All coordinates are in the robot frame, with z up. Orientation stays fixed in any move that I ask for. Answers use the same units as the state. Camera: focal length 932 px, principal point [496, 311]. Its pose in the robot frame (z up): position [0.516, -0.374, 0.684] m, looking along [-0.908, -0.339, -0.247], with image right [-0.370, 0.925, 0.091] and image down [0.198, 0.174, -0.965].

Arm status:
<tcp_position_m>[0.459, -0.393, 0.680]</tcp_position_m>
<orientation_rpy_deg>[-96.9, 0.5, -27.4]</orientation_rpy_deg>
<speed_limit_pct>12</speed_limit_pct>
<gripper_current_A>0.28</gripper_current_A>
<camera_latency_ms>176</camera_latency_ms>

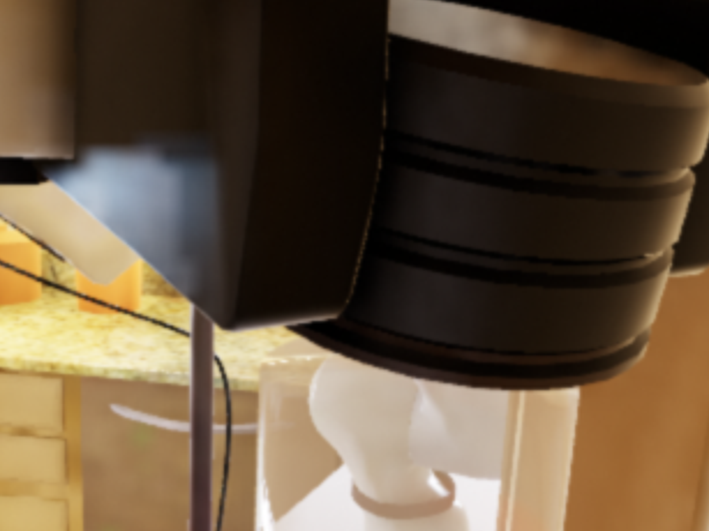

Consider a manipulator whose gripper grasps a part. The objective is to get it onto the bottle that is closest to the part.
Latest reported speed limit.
12%

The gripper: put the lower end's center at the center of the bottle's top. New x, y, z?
[0.456, -0.396, 0.673]
